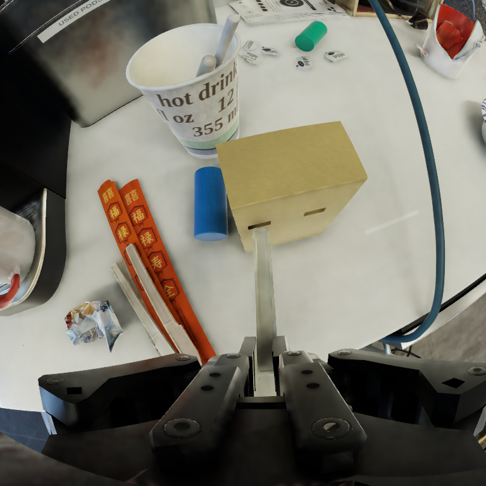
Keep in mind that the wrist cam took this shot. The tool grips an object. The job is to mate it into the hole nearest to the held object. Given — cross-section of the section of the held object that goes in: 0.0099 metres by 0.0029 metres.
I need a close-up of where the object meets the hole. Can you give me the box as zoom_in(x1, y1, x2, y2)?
zoom_in(210, 200, 310, 300)
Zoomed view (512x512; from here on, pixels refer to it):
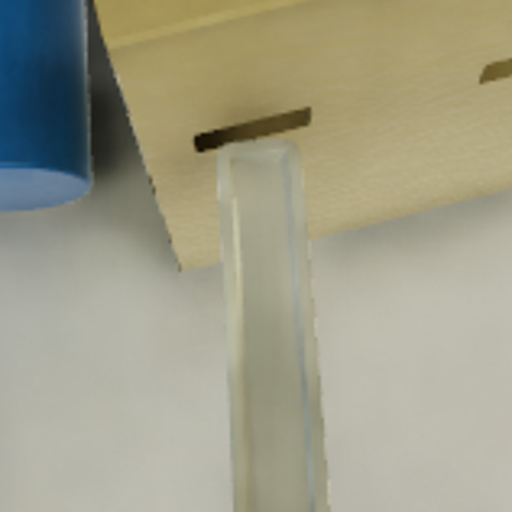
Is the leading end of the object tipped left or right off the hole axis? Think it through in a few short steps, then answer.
Leading end at x=258, y=143
30 mm back along its center line: x=275, y=409
If it were straight, that would be at x=325, y=401
The difference has a component of 50.8 px left
At about 9.19 px/mm, that's 50.8 / 9.19 = 5.5 mm
Its back end leans asin(5.5 / 30) = 11° that way, so its leading end points right
So: Right
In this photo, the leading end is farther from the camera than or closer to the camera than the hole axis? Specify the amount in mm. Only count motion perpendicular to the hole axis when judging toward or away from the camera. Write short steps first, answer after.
Leading end at x=258, y=143, hole at x=252, y=130
Gap along the axis ≈ 3.1 mm
Pushed straight in, it lands at x=251, y=118
Its miss has a component of 12.0 px closer to the camera
Scale that way ≈ 2.52 px/mm
Offset = 12.0 / 2.52 = 4.8 mm
So: 4.8 mm closer
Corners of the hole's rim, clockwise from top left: x=192, y=135, x=312, y=106, x=310, y=125, x=195, y=153
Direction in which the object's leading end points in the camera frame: [-0.05, -0.97, 0.23]
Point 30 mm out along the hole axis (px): x=317, y=377
